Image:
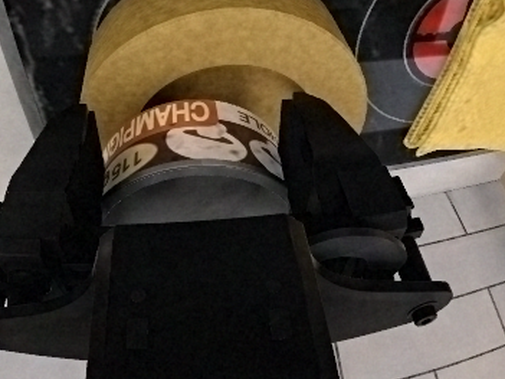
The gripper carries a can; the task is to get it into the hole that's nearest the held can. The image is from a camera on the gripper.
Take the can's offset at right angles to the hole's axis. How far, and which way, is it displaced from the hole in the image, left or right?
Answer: 13.1 mm left
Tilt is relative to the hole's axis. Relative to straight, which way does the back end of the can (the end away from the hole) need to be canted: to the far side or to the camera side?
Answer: Far side
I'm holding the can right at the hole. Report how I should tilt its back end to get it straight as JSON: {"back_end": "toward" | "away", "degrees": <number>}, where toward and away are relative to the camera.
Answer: {"back_end": "away", "degrees": 7}
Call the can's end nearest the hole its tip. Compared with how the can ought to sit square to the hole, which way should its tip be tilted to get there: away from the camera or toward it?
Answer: Toward it
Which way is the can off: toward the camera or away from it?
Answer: Away from the camera, 4.3 mm.
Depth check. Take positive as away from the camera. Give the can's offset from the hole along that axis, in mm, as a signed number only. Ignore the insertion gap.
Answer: +4.3
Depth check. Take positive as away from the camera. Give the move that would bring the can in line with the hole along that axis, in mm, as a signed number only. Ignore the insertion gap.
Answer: -4.3
